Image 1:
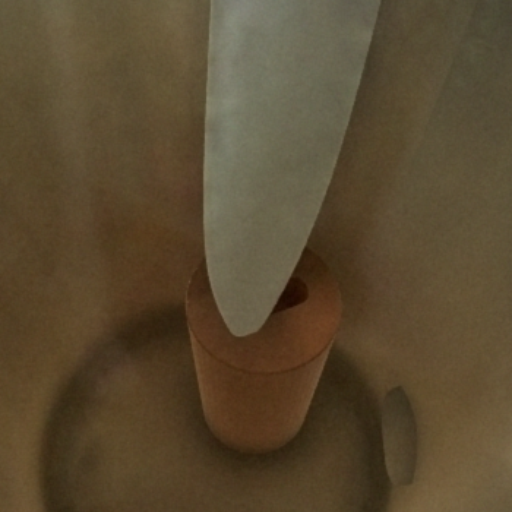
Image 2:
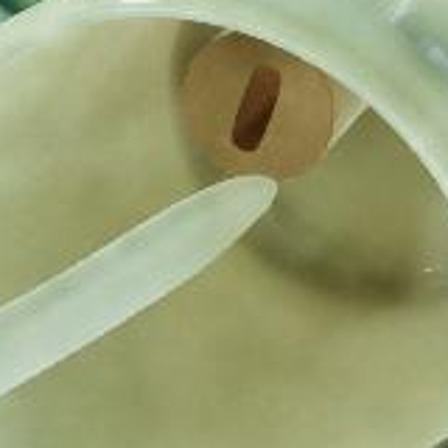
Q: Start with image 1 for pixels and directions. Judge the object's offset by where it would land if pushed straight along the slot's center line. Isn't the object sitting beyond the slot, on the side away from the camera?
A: No

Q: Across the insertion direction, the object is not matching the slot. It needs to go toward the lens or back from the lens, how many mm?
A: Back from the lens, 9.6 mm.

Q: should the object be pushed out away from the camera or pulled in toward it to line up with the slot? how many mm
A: pushed out away from the camera, 9.6 mm

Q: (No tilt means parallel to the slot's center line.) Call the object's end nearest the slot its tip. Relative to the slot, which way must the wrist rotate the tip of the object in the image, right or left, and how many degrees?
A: Right, 4 degrees

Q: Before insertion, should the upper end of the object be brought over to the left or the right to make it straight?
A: left

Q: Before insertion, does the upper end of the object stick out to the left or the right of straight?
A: right

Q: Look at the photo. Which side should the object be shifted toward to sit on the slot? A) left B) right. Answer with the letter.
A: B

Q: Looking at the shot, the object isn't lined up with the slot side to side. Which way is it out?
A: Left

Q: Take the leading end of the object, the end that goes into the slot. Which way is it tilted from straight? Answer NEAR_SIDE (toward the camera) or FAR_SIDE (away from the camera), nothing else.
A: NEAR_SIDE

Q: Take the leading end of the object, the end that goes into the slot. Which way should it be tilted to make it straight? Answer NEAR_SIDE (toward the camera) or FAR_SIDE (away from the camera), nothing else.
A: FAR_SIDE

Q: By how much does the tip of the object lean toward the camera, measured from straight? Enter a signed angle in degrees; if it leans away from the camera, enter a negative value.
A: 8°
